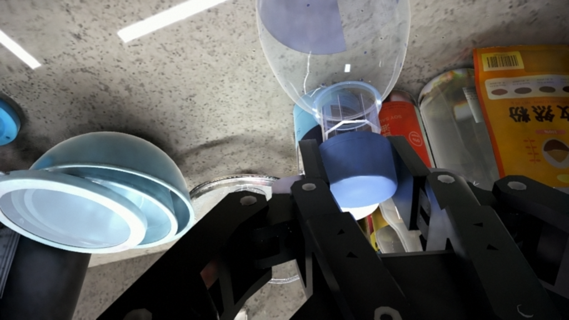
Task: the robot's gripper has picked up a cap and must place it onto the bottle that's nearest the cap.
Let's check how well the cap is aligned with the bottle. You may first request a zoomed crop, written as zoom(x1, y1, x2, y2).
zoom(300, 80, 420, 200)
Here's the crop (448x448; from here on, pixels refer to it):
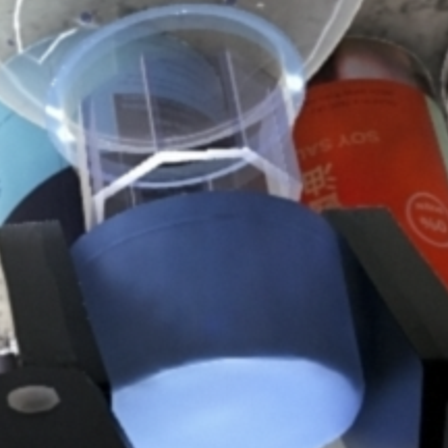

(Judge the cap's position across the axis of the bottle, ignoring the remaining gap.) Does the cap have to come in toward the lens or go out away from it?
out

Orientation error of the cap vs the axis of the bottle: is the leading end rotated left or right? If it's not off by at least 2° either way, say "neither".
neither

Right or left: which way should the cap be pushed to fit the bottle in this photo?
It should be pushed to the right.

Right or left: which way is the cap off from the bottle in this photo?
It's off to the left.

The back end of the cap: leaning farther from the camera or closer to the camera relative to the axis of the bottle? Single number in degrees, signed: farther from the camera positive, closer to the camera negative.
5

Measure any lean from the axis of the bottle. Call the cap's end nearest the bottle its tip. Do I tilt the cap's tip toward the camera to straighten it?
No.

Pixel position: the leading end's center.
[195, 268]

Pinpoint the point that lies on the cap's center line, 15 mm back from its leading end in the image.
[215, 392]

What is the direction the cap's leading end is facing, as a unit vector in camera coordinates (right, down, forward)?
[-0.05, -0.86, 0.51]

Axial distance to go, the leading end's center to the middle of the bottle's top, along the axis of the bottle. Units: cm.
0.83 cm

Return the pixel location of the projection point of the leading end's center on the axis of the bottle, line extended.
[203, 278]
